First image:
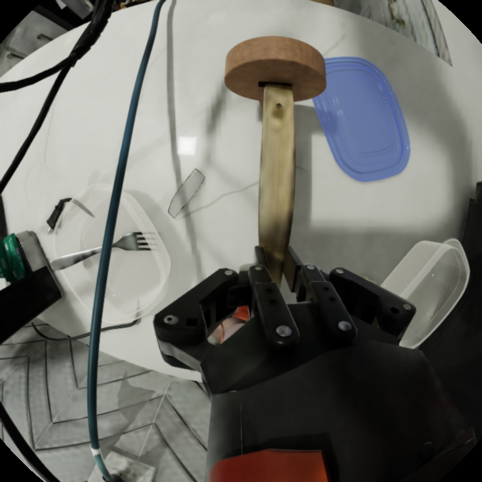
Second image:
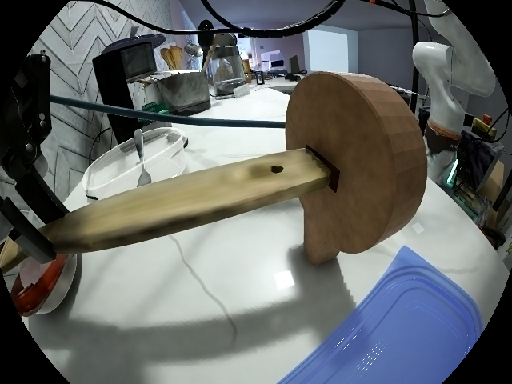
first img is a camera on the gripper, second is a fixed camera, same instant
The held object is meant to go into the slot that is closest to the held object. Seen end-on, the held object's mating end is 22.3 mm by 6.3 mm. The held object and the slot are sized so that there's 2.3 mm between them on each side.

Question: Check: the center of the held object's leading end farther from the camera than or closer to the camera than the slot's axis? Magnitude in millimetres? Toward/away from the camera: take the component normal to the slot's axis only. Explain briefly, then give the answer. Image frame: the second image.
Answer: The second image: leading end at (319, 165), slot at (320, 166)
The first image: leading end at (278, 86), slot at (275, 85)
Let g be the gap along the axis, d the offset away from the second image's camera, and s the offset downward in the second image
s ≈ -0.5 mm
In the second image it looks 0.2 mm out along the axis: 0.87 g + 0.49 d = 0.2
In the first image it looks 2.5 mm across the axis (right is positive): -0.86 d + 0.52 s = 2.5
Solving: g = 2.0 mm, d = -3.2 mm
Answer: 3.2 mm closer
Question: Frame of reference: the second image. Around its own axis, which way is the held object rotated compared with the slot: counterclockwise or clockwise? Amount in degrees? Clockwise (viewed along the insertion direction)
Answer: 5 degrees clockwise
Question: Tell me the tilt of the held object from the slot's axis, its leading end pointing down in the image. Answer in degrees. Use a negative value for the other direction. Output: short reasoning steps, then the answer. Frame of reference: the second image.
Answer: Leading end at (319, 165)
50 mm back along its center line: (198, 193)
If it were straight, that would be at (198, 195)
The difference has a component of 2.9 px up in the image
At about 2.68 px/mm, that's 2.9 / 2.68 = 1.1 mm
Its rear end leans asin(1.1 / 50) = 1° that way, so its leading end points down in the image
Answer: 1
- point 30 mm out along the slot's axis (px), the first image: (274, 118)
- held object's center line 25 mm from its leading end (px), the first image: (277, 114)
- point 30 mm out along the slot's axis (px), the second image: (254, 182)
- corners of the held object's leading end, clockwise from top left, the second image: (309, 147), (333, 173), (330, 186), (308, 159)
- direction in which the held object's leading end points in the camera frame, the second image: [0.96, -0.23, 0.13]
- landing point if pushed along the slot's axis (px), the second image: (323, 164)
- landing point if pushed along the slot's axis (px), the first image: (278, 84)
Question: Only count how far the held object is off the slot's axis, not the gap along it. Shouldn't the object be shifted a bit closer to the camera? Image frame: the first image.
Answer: No
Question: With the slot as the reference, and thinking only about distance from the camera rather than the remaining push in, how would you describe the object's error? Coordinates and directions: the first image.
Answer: Closer to the camera than the target
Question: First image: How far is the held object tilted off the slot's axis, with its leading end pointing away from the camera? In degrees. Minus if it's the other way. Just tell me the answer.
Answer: 1
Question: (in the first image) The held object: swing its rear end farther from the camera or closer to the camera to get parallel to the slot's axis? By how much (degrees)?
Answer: 1 degree farther
